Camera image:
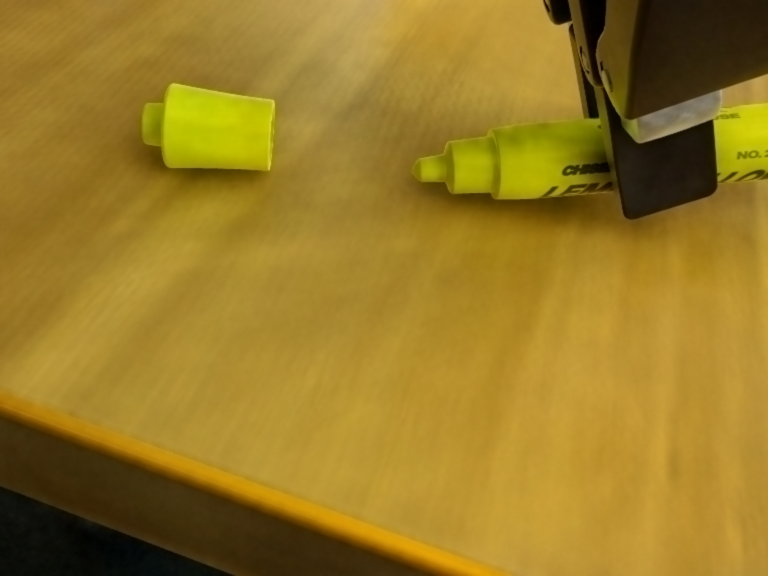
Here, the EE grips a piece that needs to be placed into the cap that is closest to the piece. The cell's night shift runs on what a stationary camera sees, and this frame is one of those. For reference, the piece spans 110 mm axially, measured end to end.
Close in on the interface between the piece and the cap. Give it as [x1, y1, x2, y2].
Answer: [190, 0, 590, 400]
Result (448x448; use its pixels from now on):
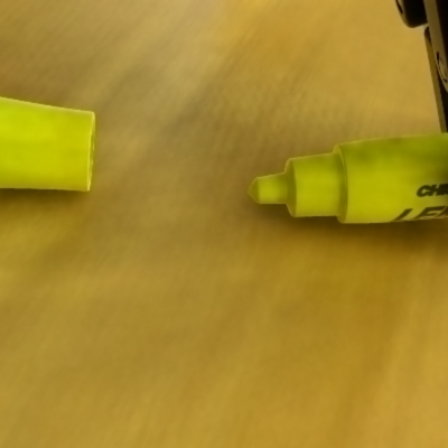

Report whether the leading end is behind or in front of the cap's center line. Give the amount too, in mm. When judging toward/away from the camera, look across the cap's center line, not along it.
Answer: Hard to tell from this view: probably between 7.0 mm in front and 11.0 mm behind. I'd look again from closer, or from another side.

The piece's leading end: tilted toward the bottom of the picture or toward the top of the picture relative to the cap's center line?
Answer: Down

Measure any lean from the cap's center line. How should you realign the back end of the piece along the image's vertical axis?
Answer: Tilt it down

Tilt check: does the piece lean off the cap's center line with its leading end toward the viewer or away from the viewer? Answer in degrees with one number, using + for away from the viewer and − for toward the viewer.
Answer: 1

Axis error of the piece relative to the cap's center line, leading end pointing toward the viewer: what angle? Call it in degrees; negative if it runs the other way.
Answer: -1

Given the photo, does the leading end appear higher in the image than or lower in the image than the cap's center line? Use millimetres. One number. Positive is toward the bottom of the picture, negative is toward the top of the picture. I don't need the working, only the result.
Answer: 5.0

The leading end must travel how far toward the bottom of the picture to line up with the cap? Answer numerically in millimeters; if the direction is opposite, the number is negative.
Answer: -5.0
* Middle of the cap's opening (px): (91, 151)
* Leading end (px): (247, 191)
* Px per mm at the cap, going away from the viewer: 0.3
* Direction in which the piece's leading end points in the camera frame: [-0.99, 0.09, -0.06]
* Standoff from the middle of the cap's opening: 32.3 mm
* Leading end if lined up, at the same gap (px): (248, 167)
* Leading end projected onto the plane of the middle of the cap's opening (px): (89, 176)
